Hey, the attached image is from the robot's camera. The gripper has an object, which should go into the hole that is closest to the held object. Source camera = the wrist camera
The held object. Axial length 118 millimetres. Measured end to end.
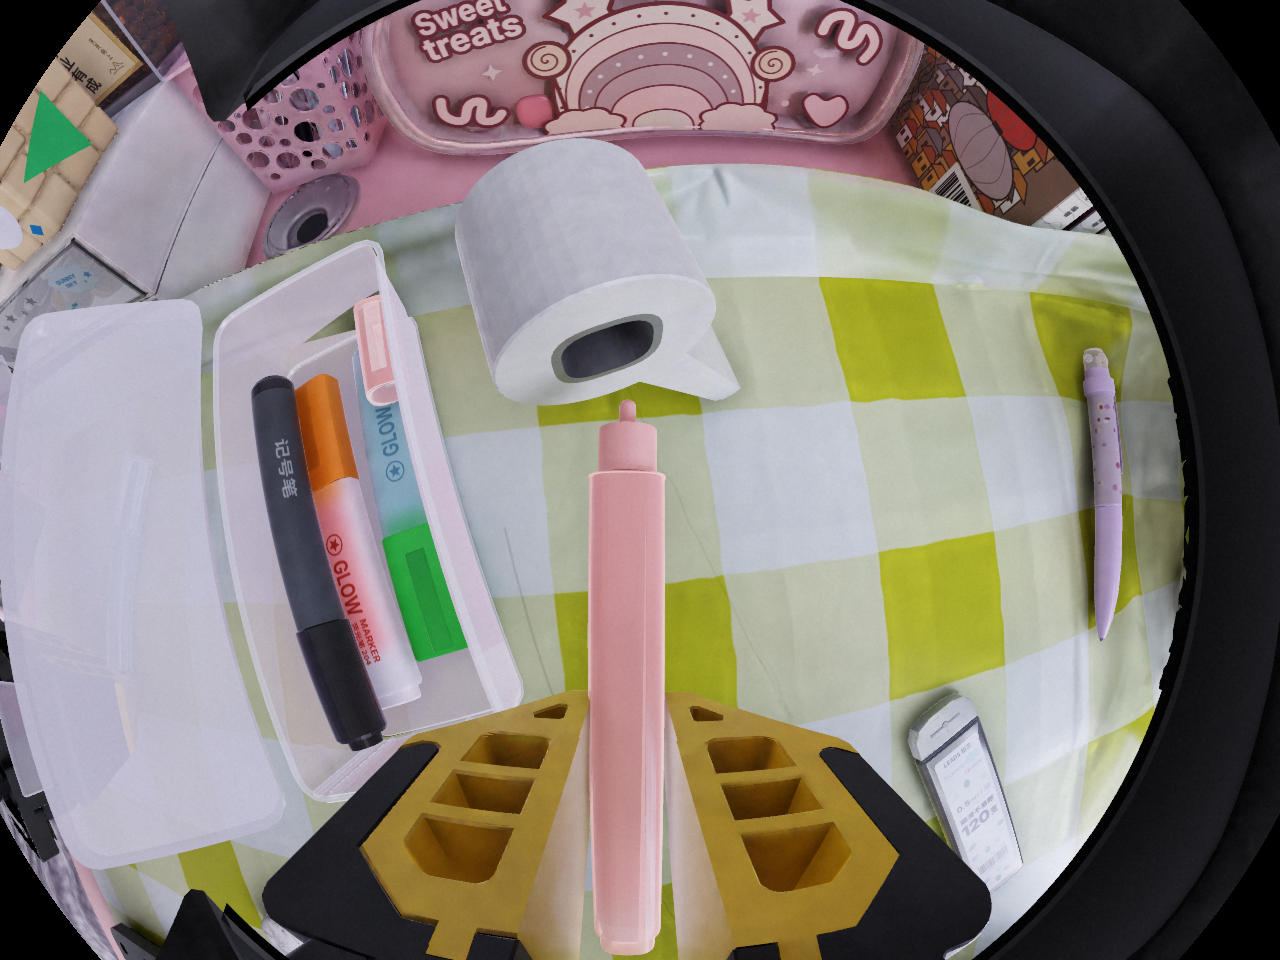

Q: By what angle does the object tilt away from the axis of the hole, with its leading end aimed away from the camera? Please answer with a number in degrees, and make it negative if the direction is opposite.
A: +3
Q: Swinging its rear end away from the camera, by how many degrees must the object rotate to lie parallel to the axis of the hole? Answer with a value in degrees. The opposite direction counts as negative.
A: +3
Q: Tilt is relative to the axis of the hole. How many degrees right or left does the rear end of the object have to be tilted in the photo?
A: 20° right.
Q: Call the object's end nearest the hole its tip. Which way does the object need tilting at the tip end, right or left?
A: Left
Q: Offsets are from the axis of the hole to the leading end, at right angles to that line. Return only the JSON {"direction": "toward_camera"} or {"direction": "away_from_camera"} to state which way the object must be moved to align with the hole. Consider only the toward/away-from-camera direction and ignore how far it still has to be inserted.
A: {"direction": "toward_camera"}
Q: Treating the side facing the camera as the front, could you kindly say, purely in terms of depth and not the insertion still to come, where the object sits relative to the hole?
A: Behind it
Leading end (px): [627, 399]
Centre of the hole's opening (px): [608, 350]
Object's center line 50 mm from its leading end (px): [626, 658]
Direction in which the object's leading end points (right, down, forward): [0.00, -0.98, 0.20]
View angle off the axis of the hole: 65°
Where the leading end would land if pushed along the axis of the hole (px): [609, 352]
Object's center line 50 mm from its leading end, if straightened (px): [720, 640]
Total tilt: 21°
